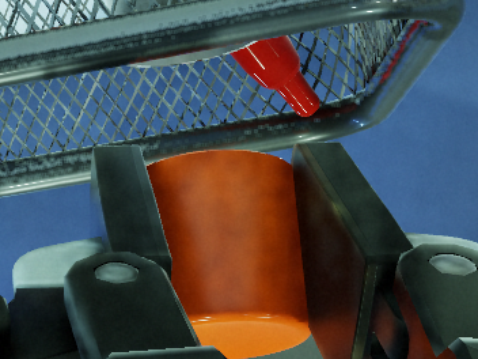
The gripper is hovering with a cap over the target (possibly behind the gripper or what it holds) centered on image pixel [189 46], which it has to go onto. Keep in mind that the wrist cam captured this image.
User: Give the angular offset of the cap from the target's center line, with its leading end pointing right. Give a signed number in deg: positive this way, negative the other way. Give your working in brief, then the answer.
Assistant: Leading end at (207, 184)
20 mm back along its center line: (218, 308)
If it were straight, that would be at (226, 312)
The difference has a component of 7.8 px left
At about 6.69 px/mm, that's 7.8 / 6.69 = 1.2 mm
Its tail end leans asin(1.2 / 20) = 3° that way, so its leading end points right
Answer: 3

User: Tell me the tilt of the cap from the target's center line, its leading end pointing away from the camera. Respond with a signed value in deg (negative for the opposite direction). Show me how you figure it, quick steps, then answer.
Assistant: If it were straight, the cap would be seen about 83° from end-on
It's seen about 68° from end-on
Its tail end leans 83 - 68 = 15° toward the camera, so its leading end points away from the camera
Answer: 15

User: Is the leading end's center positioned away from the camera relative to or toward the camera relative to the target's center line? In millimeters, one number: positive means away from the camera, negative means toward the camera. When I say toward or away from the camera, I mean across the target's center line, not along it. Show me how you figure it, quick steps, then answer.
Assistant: Leading end at (207, 184), target at (189, 46)
Gap along the axis ≈ 21.9 mm
Pushed straight on, it lands at (186, 46)
Its miss has a component of 0.4 px toward the camera
Scale that way ≈ 1.56 px/mm
Offset = 0.4 / 1.56 = 0.3 mm
Answer: -0.3
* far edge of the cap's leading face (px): (210, 214)
